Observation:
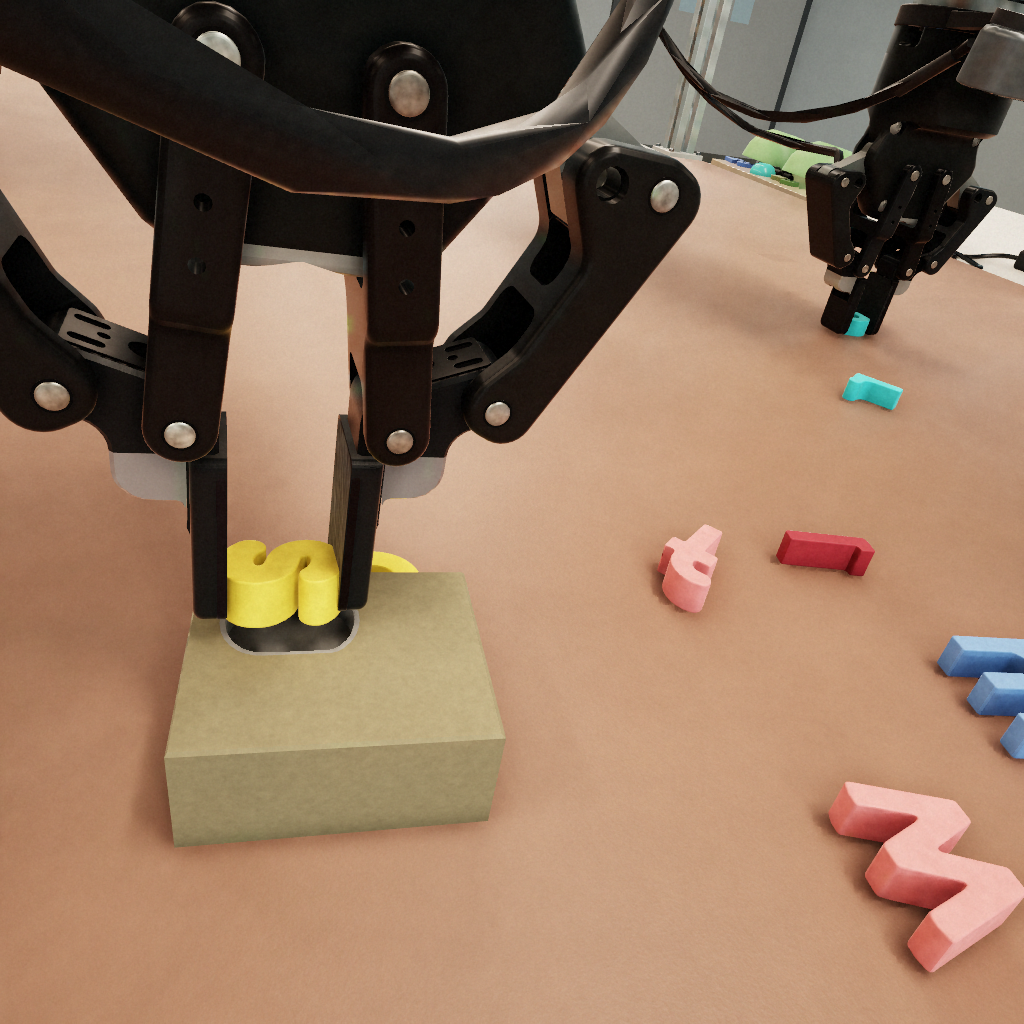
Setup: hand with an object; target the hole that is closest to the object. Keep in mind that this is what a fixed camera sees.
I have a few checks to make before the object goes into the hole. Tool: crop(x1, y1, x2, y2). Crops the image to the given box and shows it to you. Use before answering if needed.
crop(160, 490, 410, 740)
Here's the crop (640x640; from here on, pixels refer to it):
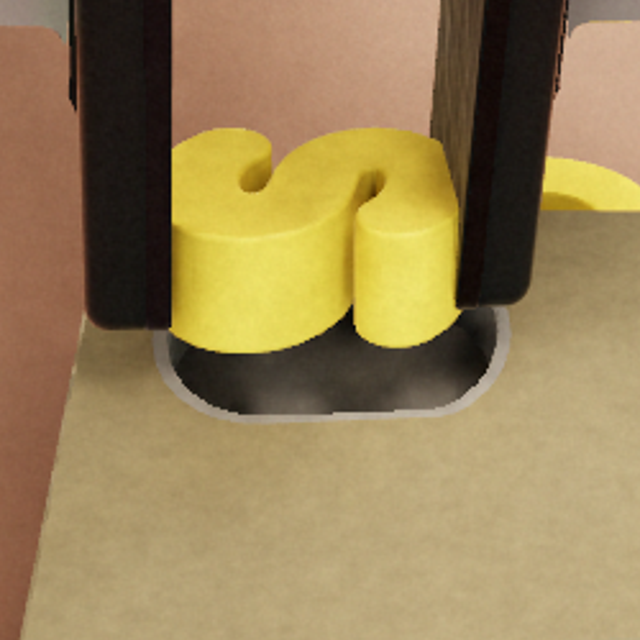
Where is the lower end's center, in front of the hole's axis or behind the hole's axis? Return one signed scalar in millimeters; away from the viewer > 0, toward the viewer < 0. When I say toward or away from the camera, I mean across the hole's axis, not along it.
2.0
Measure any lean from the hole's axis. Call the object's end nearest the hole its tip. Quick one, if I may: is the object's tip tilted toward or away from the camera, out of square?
Toward
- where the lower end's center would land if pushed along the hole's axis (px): (313, 314)
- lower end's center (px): (313, 290)
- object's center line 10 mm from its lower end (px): (312, 186)
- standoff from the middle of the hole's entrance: 2.6 mm
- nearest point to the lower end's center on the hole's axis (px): (335, 304)
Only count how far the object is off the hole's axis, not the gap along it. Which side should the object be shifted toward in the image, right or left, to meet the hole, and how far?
Right, 1.8 mm
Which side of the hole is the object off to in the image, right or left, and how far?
Left, 1.8 mm
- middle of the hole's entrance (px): (335, 329)
